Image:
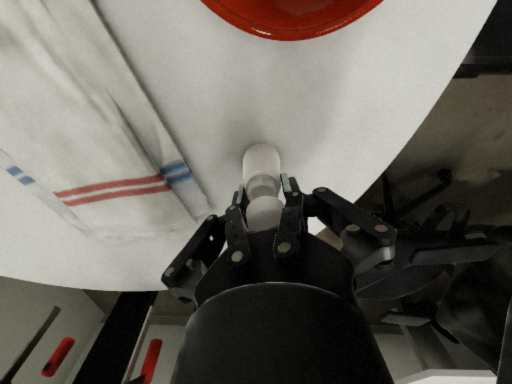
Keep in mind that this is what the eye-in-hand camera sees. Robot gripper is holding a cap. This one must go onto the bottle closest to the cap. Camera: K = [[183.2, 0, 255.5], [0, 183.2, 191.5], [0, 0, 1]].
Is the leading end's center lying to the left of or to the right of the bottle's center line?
Right

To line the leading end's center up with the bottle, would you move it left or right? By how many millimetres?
1.9 mm left

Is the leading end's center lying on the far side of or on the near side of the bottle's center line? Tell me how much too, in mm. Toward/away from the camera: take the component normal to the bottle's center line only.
0.4 mm to the far side

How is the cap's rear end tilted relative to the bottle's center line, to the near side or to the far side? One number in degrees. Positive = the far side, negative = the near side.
-3

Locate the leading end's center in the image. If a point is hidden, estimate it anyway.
[266, 213]

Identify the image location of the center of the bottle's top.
[262, 196]

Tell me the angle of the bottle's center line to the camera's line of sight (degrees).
38

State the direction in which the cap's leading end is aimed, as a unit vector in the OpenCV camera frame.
[0.00, -0.55, 0.83]

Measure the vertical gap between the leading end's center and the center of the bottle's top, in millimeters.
21.4

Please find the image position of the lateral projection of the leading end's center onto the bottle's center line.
[263, 212]

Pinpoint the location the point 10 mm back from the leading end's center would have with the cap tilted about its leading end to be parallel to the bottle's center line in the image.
[266, 222]

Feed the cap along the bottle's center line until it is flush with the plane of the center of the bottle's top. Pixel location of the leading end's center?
[264, 196]
